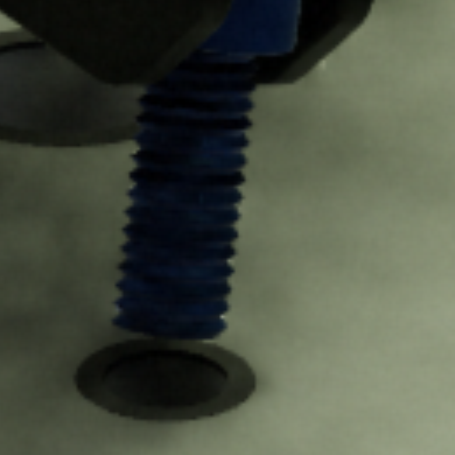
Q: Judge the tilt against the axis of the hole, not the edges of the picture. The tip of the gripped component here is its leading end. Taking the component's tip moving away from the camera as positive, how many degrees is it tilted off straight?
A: -18°
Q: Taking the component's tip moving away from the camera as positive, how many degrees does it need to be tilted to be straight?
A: 18°
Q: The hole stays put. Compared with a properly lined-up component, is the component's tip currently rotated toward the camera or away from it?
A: The tip is rotated 18° toward the camera.
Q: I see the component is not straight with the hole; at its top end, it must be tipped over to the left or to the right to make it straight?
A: It must be tipped to the left.
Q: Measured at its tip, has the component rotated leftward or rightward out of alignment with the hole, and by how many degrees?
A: Leftward, 6°
